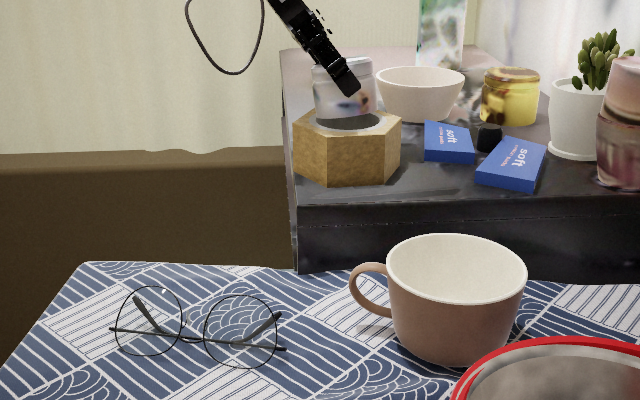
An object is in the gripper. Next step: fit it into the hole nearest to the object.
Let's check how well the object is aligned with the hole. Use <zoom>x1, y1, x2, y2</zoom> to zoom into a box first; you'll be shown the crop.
<zoom>270, 60, 400, 190</zoom>
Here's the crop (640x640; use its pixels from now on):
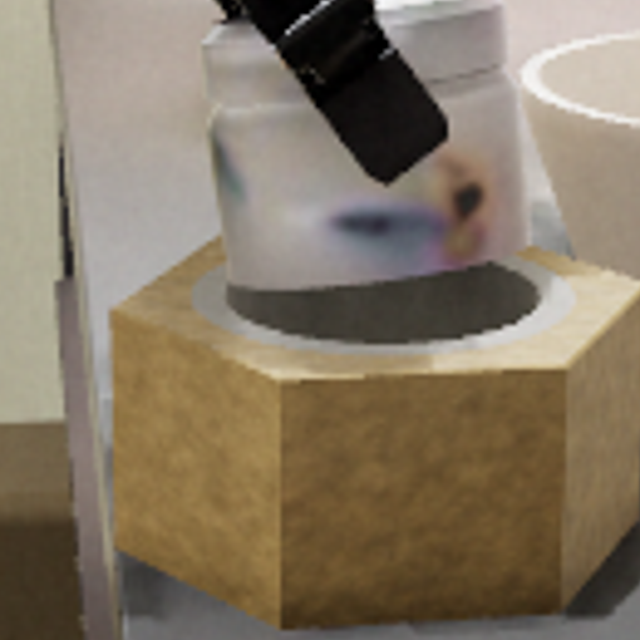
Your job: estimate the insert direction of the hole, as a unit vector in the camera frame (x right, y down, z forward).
[0.00, 0.91, 0.41]
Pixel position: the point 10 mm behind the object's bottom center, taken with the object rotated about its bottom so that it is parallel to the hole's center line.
(381, 211)
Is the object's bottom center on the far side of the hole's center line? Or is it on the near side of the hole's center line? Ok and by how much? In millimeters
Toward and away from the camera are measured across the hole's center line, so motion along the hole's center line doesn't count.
Unclear from this view: somewhere between 1.0 mm to the near side and 12.0 mm to the far side. I'd look again from closer, or from another side.
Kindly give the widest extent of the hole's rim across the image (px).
316
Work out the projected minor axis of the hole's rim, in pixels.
96
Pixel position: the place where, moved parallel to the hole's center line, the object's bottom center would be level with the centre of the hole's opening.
(380, 293)
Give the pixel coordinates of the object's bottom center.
(380, 260)
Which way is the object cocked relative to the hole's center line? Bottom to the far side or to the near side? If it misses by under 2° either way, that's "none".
near side
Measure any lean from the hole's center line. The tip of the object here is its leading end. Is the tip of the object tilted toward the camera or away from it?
toward
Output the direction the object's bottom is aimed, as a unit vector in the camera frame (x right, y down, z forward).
[0.13, 0.96, 0.25]
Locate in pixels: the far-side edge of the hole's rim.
(382, 248)
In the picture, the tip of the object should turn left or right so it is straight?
left
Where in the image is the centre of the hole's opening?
(382, 294)
